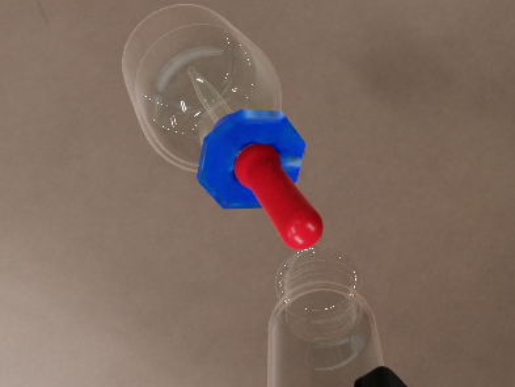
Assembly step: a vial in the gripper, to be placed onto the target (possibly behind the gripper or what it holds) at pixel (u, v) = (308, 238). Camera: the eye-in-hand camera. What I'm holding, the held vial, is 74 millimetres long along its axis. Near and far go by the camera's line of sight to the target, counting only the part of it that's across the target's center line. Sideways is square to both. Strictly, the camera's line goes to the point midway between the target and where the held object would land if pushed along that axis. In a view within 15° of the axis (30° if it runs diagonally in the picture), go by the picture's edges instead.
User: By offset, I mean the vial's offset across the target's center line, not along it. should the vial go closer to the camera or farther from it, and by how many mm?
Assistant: closer to the camera, 8 mm

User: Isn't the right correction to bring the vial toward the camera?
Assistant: Yes

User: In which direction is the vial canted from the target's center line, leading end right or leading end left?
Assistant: right

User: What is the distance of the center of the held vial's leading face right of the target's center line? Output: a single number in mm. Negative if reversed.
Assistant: -4

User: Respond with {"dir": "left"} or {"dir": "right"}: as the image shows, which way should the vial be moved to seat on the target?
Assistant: {"dir": "right"}

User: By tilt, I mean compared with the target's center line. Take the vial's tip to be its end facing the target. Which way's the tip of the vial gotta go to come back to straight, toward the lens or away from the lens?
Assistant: Toward

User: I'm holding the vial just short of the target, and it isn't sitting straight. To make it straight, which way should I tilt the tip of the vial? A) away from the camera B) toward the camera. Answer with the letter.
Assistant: B

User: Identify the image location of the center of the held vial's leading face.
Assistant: (317, 280)

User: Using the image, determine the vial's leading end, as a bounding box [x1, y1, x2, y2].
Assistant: [275, 244, 360, 313]

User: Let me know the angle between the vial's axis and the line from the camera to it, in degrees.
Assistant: 38

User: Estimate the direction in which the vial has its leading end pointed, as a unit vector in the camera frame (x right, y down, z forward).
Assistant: [-0.02, -0.37, 0.93]

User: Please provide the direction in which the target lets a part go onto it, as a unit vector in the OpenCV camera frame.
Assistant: [-0.38, -0.37, 0.84]

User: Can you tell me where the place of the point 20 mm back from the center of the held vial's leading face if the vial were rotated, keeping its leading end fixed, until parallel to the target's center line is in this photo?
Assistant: (351, 330)

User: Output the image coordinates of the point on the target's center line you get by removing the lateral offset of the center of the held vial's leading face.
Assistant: (319, 253)

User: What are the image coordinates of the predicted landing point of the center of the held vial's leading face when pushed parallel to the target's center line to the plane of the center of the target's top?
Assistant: (307, 263)
